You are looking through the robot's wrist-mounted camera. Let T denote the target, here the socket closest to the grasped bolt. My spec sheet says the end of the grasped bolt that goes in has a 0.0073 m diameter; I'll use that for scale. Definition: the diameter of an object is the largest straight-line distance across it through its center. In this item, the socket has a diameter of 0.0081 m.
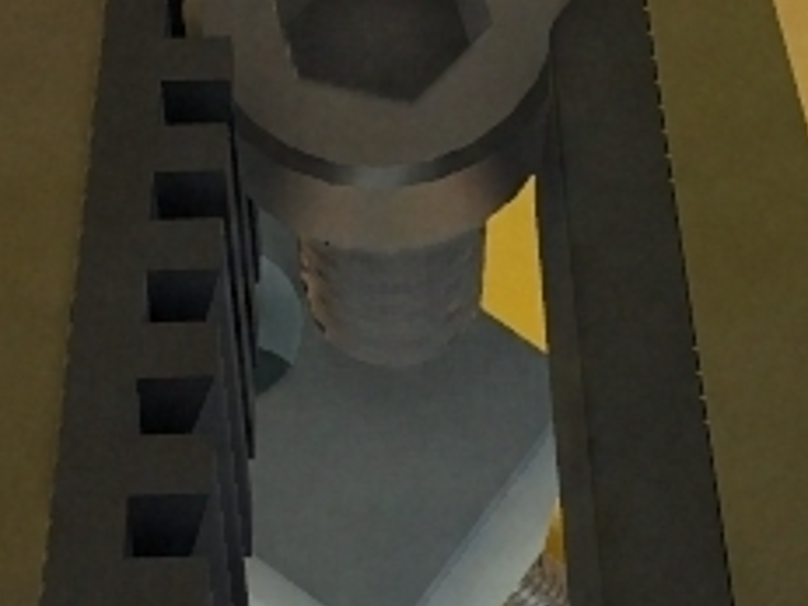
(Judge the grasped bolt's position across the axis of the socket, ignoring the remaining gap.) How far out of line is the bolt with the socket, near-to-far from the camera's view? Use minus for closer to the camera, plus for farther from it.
-4.5 mm
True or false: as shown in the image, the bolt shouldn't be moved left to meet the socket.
False
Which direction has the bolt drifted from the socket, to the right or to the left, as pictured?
It has drifted to the right.
